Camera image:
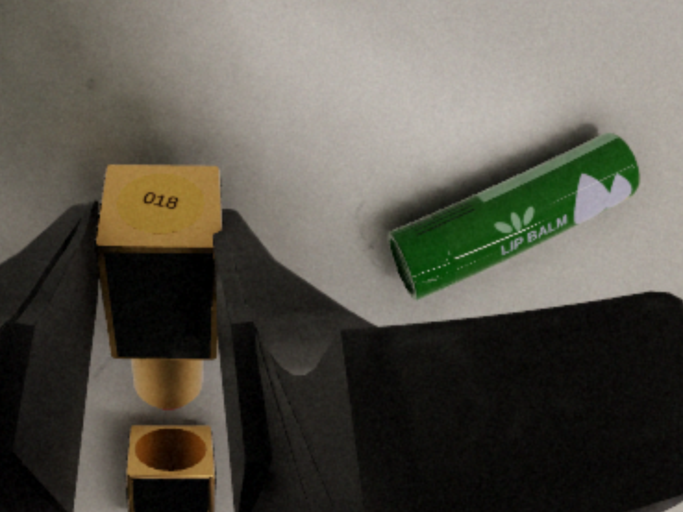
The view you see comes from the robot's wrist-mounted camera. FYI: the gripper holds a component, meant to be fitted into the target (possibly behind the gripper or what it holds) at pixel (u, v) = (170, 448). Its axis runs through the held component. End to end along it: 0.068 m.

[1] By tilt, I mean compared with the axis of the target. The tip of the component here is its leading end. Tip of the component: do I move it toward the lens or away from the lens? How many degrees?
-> Toward the lens, 25°

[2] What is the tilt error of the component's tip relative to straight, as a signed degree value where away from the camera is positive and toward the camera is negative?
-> +25°
